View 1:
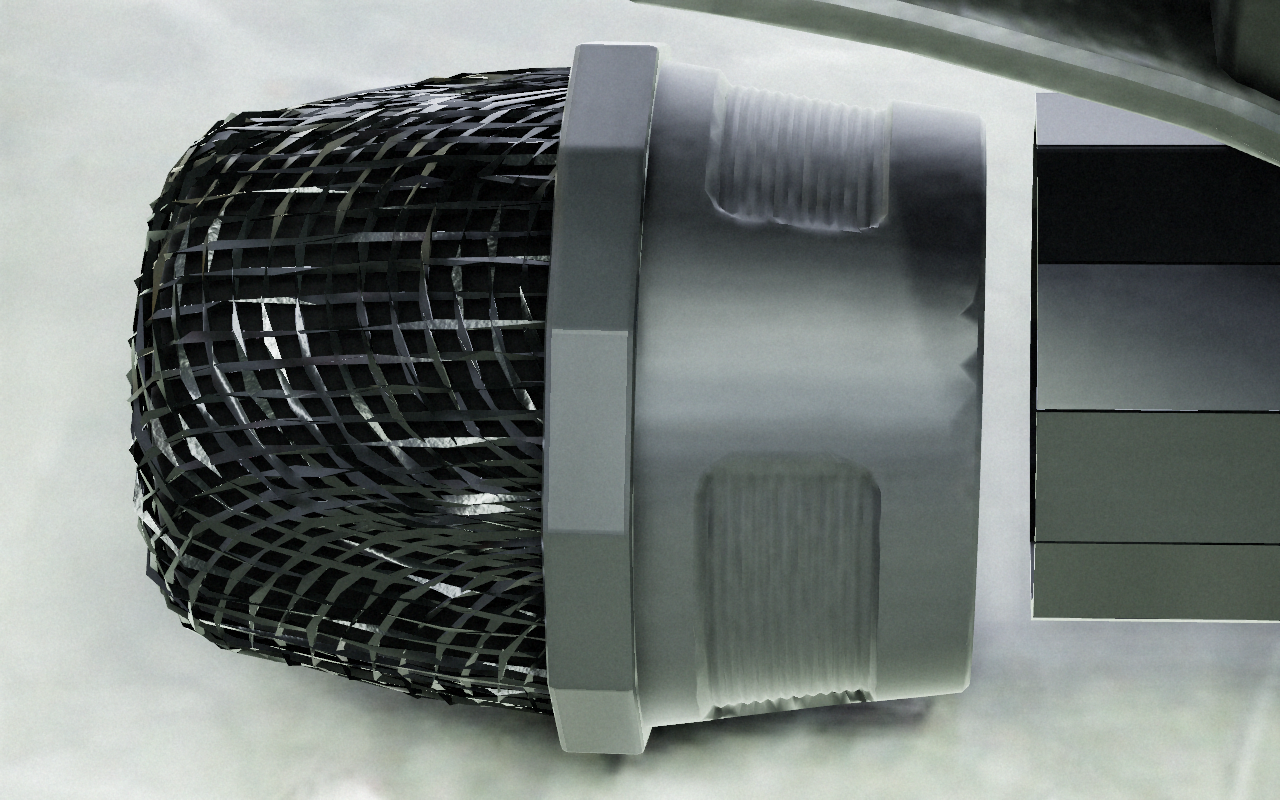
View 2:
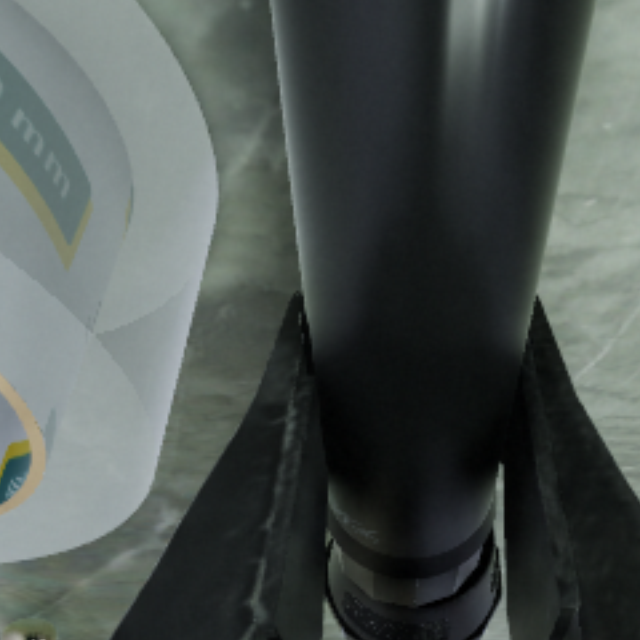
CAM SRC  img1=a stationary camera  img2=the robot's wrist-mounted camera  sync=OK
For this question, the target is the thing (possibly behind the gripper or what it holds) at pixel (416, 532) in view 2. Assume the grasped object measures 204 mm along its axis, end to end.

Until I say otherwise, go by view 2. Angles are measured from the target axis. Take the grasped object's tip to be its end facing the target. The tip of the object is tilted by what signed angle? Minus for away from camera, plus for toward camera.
-2°
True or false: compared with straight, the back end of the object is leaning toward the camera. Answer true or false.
true
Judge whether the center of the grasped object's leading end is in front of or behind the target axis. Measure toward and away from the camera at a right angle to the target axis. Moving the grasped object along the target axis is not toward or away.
In front
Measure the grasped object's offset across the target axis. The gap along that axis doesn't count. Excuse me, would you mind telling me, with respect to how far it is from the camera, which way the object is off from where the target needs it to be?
Too near the camera
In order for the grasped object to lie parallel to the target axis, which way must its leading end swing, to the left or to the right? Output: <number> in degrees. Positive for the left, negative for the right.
0
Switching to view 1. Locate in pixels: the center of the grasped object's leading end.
(1029, 360)
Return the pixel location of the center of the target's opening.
(969, 402)
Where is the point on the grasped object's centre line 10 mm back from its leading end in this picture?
(1171, 359)
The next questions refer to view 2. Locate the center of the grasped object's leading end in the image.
(407, 533)
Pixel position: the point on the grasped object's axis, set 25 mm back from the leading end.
(409, 485)
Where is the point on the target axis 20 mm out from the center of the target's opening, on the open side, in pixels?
(419, 494)
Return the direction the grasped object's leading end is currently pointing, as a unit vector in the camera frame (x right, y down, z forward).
[-0.01, 0.62, 0.78]
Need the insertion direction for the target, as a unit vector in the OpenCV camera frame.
[-0.02, 0.65, 0.76]
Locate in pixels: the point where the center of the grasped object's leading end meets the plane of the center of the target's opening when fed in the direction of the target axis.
(407, 540)
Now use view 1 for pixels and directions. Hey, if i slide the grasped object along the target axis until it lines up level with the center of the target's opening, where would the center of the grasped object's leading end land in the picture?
(970, 358)
